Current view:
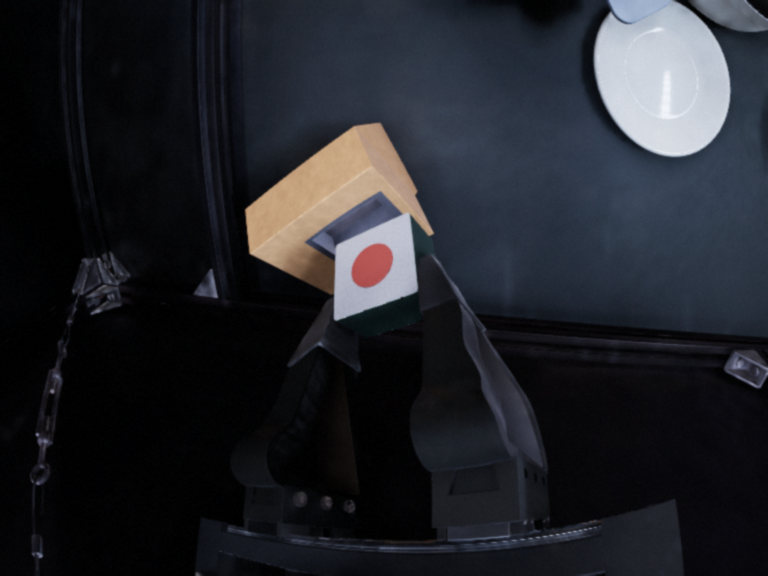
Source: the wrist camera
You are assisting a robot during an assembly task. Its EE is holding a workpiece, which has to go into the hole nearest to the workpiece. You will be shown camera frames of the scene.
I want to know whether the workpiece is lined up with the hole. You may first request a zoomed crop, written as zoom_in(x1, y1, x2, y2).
zoom_in(250, 130, 530, 410)
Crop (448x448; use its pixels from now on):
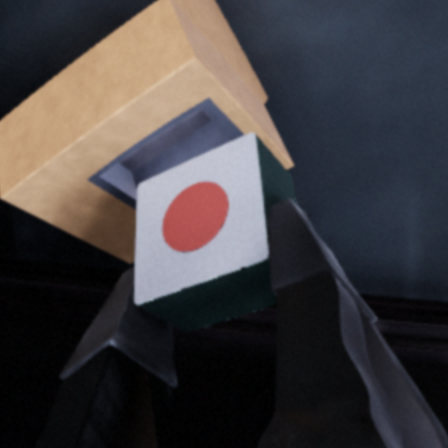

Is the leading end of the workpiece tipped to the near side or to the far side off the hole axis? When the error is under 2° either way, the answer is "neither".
far side

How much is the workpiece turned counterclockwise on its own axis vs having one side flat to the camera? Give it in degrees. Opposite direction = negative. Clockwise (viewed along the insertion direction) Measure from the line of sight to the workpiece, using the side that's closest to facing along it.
30

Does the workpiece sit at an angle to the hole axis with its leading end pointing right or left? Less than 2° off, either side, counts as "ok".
right

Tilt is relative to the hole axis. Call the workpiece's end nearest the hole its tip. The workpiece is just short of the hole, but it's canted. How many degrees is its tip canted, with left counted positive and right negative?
-14°

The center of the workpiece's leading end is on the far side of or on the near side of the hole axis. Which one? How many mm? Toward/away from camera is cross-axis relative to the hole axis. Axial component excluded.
near side, 9.3 mm

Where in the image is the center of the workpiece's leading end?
[214, 178]

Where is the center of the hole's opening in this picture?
[168, 158]

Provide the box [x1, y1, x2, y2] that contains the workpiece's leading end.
[137, 130, 291, 218]

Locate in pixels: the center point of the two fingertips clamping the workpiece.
[219, 244]

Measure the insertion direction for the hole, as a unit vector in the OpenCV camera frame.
[-0.29, -0.82, 0.48]

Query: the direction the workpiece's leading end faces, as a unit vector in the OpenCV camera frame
[-0.05, -0.85, 0.52]

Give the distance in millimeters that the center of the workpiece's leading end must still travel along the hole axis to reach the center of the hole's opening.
19.0 mm

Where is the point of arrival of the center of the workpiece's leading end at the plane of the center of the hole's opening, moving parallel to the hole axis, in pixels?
[194, 127]

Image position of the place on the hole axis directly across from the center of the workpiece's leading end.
[186, 209]
